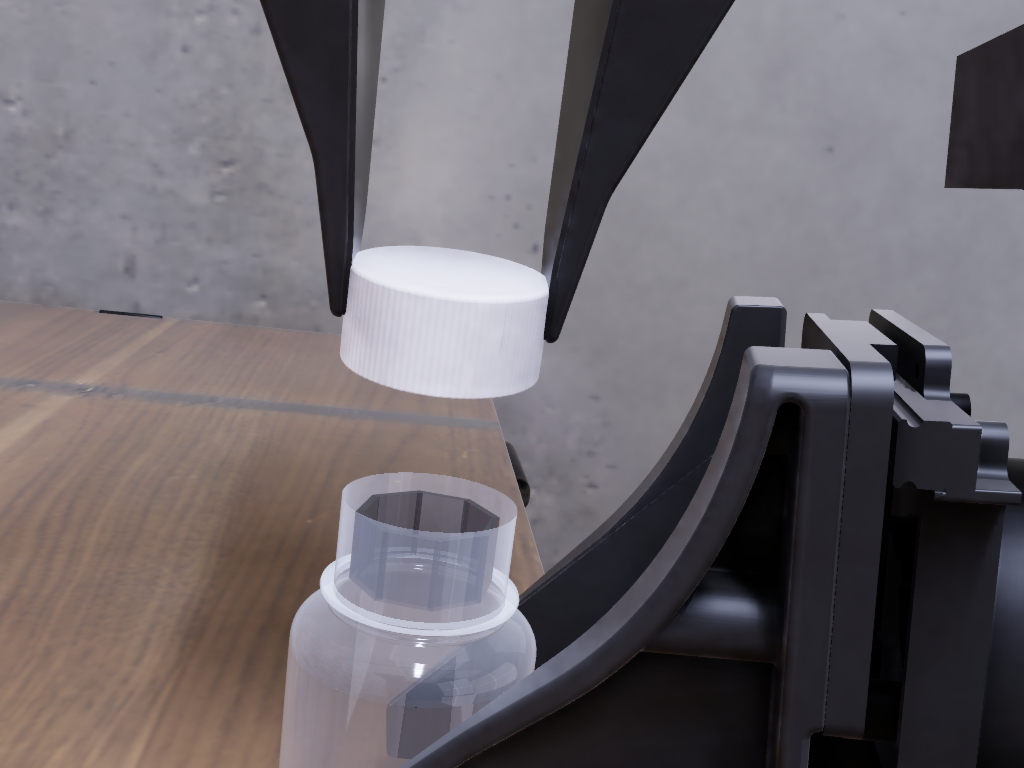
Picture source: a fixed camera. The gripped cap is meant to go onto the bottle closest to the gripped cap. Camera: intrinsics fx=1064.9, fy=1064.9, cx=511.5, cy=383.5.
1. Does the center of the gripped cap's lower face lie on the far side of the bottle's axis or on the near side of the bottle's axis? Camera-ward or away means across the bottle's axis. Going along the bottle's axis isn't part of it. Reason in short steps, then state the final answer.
Bottom at (440, 363), bottle at (428, 513)
Gap along the axis ≈ 25.9 mm
Pushed straight on, it lands at (426, 495)
Its miss has a component of 18.3 px to the far side
Scale that way ≈ 1.76 px/mm
Offset = 18.3 / 1.76 = 10.4 mm
Final answer: Far side

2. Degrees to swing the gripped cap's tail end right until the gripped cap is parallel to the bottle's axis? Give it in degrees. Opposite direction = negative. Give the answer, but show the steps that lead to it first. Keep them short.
Bottom at (440, 363)
10 mm back along its center line: (446, 311)
If it were straight, that would be at (445, 310)
The difference has a component of 0.8 px right
At about 5.47 px/mm, that's 0.8 / 5.47 = 0.1 mm
Its tail end leans asin(0.1 / 10) = 1° that way, so its bottom points left
Final answer: -1

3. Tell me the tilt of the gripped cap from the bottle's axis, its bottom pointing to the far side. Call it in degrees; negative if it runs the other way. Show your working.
If it were straight, the gripped cap would be seen about 79° from end-on
It's seen about 72° from end-on
Its tail end leans 79 - 72 = 7° to the near side, so its bottom points to the far side
Final answer: 7

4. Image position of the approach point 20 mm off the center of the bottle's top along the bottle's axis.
(439, 407)

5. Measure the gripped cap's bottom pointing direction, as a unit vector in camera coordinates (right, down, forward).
[-0.14, 0.94, 0.33]
